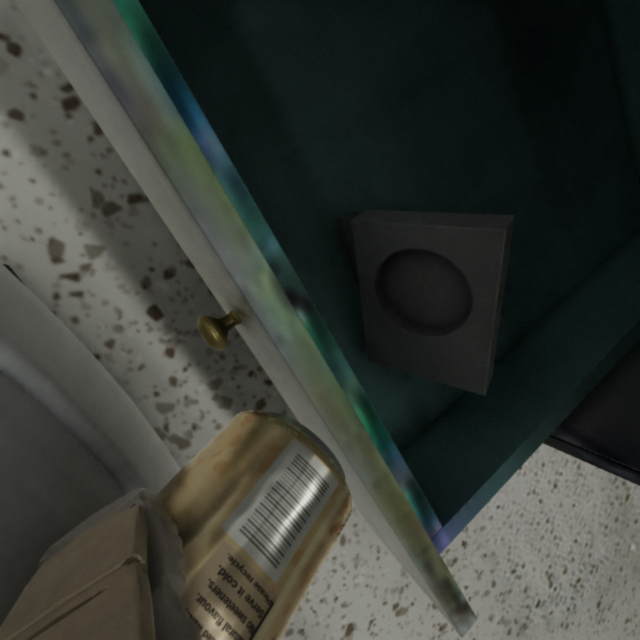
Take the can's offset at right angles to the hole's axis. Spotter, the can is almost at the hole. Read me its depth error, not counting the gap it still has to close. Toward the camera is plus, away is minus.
-4.2 mm
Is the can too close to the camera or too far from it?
Too far
